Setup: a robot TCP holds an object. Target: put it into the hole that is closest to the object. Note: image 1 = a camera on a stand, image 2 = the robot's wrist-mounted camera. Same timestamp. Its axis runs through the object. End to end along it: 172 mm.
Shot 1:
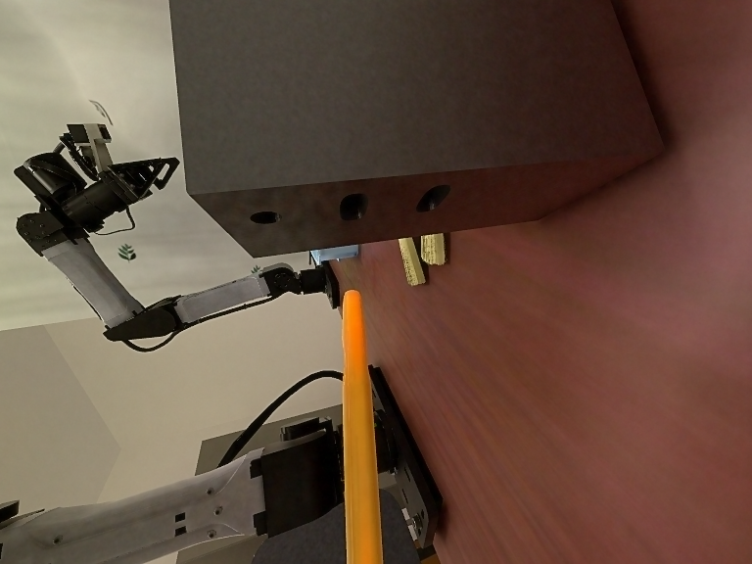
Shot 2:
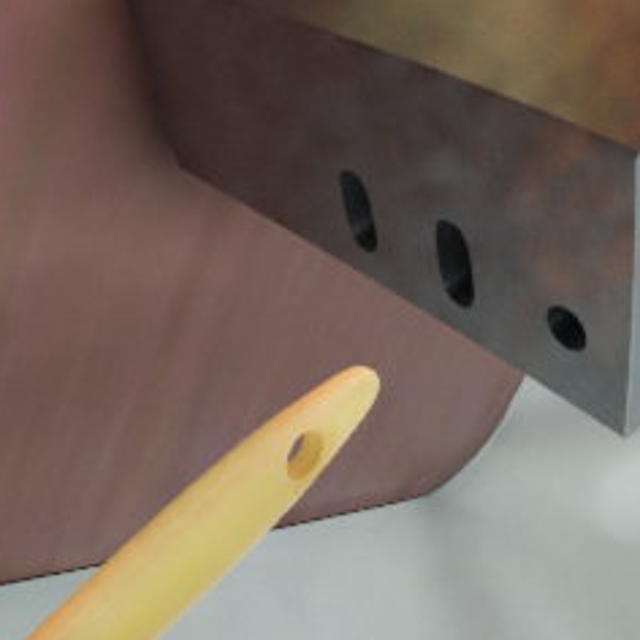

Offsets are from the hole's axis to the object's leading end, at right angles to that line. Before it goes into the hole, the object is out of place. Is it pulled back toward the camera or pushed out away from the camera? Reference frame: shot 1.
Pulled back

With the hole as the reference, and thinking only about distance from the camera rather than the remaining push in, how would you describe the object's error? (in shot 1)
Closer to the camera than the target

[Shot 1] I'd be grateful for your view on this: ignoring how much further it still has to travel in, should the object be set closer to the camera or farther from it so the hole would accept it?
farther

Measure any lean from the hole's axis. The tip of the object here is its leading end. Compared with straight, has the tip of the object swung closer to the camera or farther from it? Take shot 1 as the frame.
farther

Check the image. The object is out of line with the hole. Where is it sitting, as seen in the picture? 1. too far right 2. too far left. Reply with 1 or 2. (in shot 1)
2

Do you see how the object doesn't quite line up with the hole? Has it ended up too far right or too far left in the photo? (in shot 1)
It's ended up too far left.

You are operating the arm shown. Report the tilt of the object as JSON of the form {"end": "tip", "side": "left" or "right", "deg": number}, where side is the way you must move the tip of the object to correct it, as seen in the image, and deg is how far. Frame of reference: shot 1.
{"end": "tip", "side": "left", "deg": 7.0}

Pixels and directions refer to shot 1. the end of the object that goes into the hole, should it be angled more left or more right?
left

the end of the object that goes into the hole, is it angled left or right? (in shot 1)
right
